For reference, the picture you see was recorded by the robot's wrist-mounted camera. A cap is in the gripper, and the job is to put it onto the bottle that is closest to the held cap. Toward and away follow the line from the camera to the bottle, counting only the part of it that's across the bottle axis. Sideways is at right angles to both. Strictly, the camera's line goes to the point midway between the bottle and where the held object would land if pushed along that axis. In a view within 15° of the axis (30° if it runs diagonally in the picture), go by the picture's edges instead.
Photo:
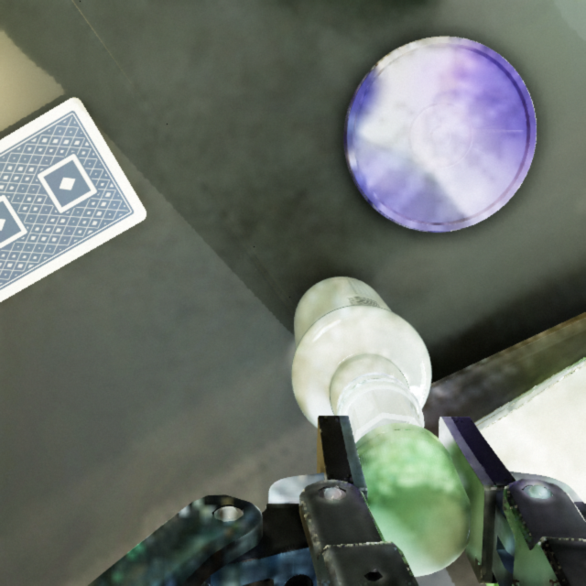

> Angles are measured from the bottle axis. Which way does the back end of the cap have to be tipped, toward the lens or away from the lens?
Toward the lens

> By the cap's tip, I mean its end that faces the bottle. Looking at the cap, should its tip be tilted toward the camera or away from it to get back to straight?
away
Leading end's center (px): (397, 469)
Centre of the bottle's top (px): (391, 450)
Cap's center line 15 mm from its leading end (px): (408, 506)
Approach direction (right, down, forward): [-0.01, -0.17, 0.99]

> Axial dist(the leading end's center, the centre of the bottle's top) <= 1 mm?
No
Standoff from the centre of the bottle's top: 11 mm
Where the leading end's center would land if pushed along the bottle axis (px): (390, 451)
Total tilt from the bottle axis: 8°
